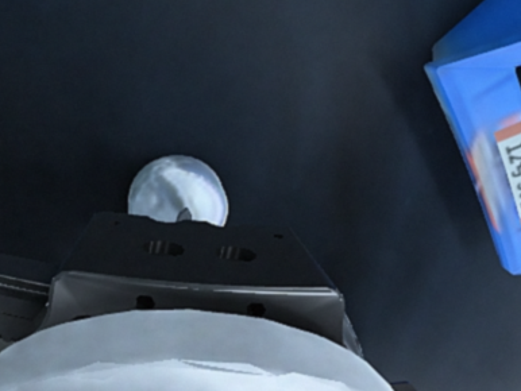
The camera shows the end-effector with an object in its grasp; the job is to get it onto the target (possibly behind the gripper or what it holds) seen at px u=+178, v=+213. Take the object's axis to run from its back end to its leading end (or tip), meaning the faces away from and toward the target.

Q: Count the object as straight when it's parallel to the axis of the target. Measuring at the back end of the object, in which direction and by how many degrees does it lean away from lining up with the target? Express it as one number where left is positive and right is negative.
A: +7°
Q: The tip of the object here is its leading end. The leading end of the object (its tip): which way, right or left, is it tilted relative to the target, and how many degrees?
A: Right, 7°
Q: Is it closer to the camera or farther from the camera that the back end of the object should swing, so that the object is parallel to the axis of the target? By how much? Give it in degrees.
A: Farther, 1 degree
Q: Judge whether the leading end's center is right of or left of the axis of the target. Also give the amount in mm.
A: 0 mm
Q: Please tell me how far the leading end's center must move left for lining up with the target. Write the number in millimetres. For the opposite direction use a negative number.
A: 0
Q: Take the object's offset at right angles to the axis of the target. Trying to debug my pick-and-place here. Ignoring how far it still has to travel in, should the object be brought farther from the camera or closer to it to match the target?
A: Closer
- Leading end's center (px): x=180, y=230
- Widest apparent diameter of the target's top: 98 px
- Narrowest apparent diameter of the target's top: 85 px
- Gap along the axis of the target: 8 mm
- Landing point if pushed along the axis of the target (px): x=178, y=220
